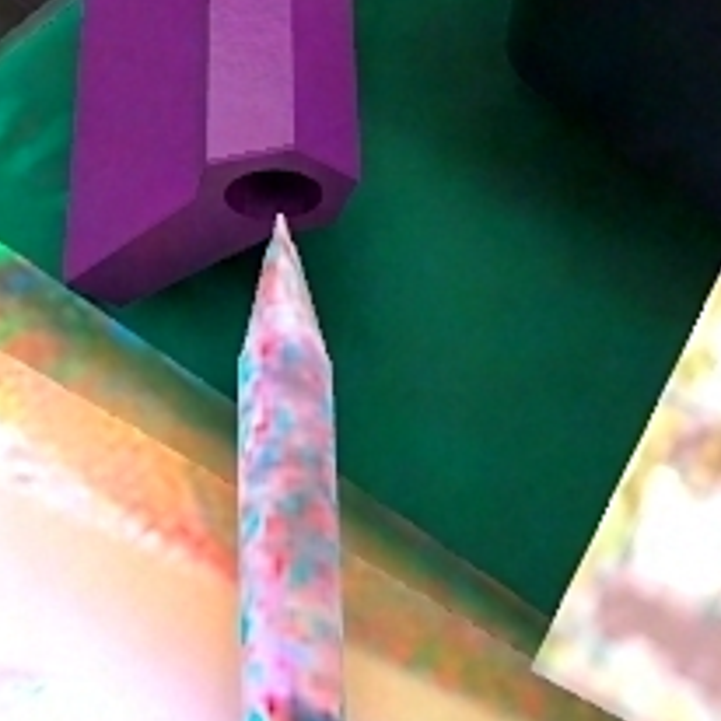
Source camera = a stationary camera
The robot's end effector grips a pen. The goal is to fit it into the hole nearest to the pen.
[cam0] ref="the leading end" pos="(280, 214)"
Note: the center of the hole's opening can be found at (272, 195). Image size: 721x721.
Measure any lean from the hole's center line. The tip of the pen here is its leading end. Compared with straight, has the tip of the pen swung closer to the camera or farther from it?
closer
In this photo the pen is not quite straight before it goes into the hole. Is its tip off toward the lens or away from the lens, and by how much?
Toward the lens, 4.0°
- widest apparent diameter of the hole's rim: 98 px
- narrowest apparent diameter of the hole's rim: 50 px
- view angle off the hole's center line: 57.3°
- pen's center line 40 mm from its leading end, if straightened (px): (287, 612)
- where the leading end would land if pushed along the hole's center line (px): (280, 192)
